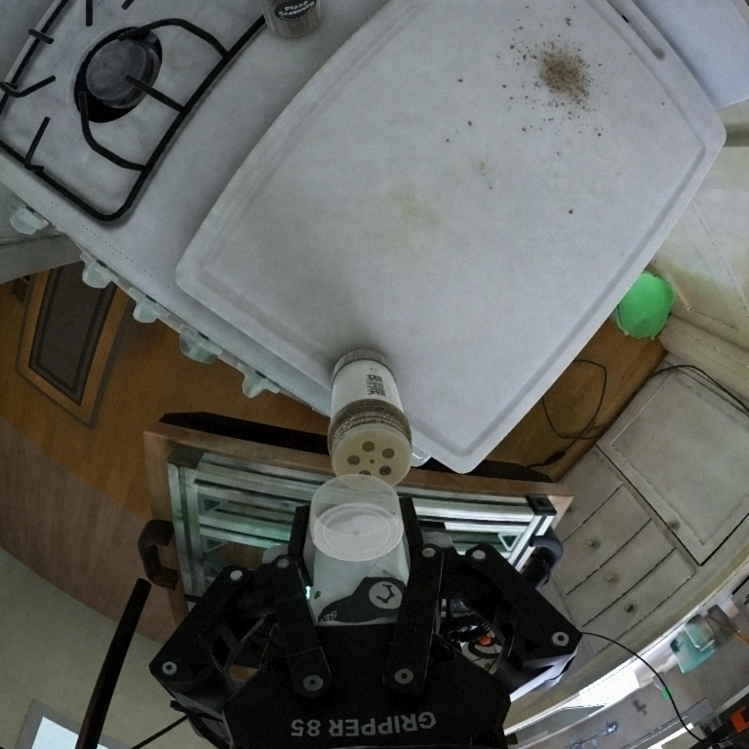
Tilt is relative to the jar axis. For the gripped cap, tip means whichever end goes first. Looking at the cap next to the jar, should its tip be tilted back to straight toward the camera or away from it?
Its tip should be tilted back away from the camera.
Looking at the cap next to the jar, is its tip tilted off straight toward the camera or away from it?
Its tip is tilted off toward the camera.
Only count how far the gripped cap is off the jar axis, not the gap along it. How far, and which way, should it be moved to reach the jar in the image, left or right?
10.1 mm right
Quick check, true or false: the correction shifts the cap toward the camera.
True
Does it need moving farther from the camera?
No.
